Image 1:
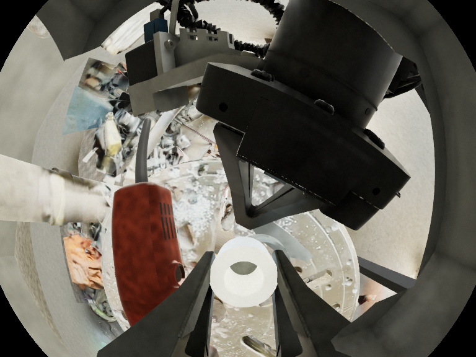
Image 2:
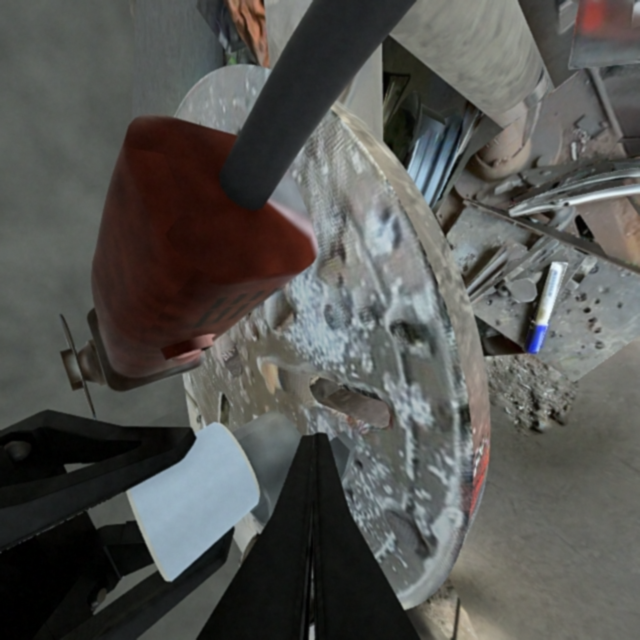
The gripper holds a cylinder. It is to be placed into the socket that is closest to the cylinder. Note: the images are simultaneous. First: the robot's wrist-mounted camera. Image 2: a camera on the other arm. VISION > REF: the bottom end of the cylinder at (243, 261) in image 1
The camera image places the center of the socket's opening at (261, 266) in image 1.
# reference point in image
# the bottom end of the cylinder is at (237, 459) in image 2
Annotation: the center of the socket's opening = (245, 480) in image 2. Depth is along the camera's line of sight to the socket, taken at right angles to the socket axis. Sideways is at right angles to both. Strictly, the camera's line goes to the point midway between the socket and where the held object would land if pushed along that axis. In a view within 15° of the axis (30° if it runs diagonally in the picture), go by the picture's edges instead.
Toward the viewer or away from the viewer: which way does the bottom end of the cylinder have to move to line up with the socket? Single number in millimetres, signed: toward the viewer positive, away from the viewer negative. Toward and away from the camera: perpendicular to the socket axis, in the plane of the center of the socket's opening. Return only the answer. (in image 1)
-4.3

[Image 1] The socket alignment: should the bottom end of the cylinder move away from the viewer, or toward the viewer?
away

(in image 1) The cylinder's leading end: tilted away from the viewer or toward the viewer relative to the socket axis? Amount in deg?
0 degrees

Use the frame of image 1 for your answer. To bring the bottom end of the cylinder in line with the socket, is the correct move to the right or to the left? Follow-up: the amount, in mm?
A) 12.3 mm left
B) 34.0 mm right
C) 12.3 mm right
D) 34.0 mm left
C

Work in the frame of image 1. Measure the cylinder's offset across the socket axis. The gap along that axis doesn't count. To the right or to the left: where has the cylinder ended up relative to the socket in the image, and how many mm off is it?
To the left, 12.3 mm

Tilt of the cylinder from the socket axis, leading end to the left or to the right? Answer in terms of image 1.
left

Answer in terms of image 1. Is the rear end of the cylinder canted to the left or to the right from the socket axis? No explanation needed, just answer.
right
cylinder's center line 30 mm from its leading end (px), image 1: (243, 277)
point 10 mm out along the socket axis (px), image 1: (262, 271)
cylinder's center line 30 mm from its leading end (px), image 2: (152, 521)
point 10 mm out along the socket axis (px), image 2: (222, 497)
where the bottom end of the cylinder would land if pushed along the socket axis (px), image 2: (240, 457)
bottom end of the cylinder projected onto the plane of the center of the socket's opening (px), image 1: (243, 260)

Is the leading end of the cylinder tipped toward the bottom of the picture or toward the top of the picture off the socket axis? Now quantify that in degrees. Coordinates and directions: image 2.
up, 3 degrees

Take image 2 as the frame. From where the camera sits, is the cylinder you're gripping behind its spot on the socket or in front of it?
In front

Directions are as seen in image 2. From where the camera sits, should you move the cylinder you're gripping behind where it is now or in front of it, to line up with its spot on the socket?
Behind
